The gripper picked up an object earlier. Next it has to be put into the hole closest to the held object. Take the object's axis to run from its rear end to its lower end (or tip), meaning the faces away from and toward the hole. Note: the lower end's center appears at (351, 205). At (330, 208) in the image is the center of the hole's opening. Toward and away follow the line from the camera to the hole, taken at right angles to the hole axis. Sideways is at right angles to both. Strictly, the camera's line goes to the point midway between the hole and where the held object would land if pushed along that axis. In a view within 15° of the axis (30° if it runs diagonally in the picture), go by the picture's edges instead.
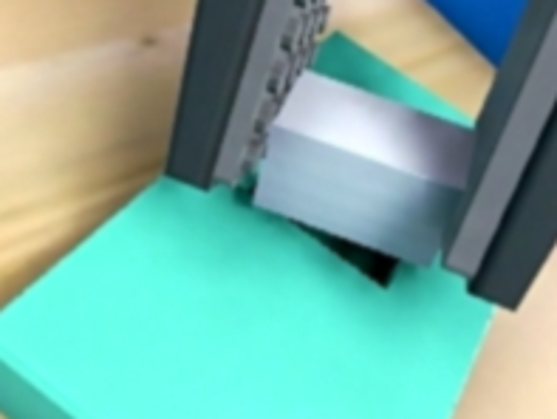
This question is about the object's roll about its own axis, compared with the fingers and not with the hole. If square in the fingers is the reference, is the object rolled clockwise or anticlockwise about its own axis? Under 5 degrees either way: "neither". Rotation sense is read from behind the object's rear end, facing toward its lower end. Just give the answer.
neither
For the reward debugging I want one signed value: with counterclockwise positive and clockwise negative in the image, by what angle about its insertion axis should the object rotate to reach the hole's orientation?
-12°
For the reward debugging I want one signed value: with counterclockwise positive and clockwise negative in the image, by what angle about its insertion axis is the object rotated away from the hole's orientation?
12°
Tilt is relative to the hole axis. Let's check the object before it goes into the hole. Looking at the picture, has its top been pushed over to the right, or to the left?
Left
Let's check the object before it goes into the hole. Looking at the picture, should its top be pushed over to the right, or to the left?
Right
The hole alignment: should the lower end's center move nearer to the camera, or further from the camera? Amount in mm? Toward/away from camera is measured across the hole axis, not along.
Further, 2 mm
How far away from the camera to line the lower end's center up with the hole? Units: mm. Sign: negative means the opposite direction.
2
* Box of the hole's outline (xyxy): [235, 137, 420, 290]
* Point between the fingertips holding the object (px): (359, 180)
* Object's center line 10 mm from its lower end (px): (374, 139)
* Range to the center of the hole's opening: 8.3 cm
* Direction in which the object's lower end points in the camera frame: [-0.20, 0.71, 0.67]
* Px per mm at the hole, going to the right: 8.5
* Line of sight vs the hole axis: 46 degrees
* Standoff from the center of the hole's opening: 4 mm
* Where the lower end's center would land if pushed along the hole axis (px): (337, 227)
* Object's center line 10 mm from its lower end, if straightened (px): (389, 144)
